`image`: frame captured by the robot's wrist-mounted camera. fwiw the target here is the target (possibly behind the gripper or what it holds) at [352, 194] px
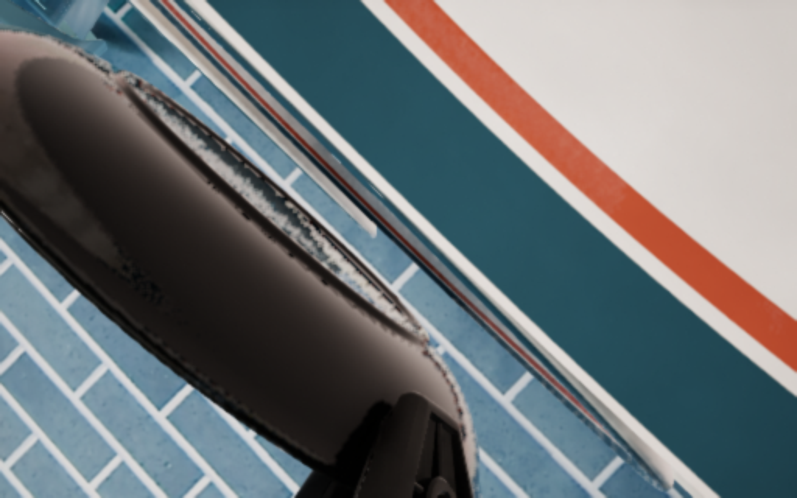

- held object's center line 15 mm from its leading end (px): (241, 255)
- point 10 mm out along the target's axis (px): (322, 225)
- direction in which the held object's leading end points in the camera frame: [0.67, -0.74, -0.02]
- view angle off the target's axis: 89°
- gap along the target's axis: 12.8 mm
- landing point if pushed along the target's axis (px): (323, 166)
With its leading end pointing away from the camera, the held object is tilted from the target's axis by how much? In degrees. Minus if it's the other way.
-1
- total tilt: 3°
